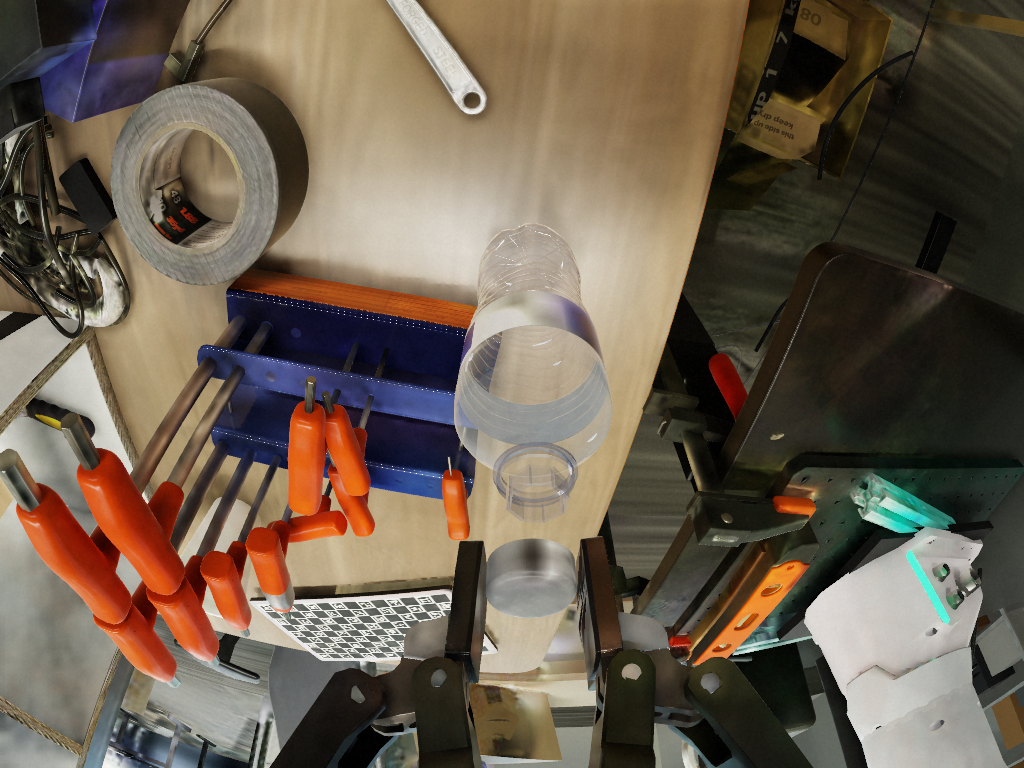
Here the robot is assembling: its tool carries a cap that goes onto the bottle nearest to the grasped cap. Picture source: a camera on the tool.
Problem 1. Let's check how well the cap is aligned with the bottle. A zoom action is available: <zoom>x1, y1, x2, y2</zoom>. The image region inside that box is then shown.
<zoom>390, 440, 600, 650</zoom>
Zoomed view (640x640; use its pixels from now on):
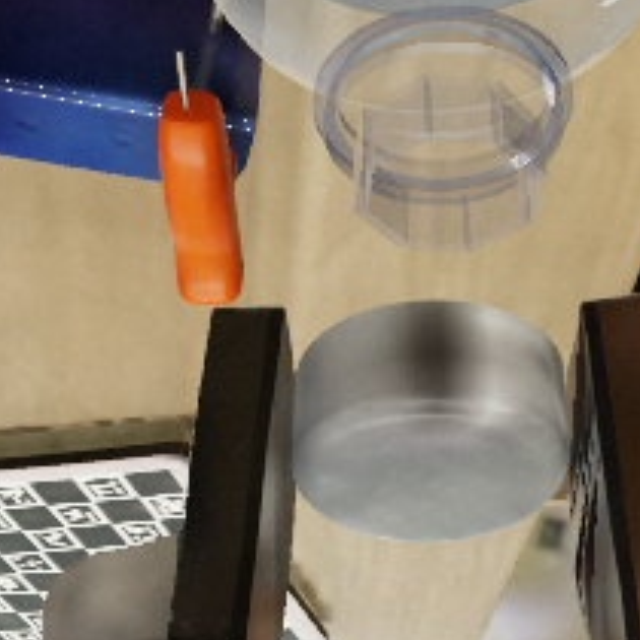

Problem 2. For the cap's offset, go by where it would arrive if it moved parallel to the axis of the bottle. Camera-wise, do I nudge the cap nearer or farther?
farther

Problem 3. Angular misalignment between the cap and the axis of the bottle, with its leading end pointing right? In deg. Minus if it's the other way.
1

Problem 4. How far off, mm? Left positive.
2.9 mm
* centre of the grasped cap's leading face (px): [430, 381]
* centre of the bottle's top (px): [450, 194]
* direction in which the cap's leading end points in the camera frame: [0.01, -0.58, 0.82]
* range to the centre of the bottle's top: 16.9 cm

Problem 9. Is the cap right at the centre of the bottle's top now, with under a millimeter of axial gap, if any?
no
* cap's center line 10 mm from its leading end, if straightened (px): [433, 469]
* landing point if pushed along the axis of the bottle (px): [422, 182]
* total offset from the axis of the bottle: 3.6 mm
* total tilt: 1°
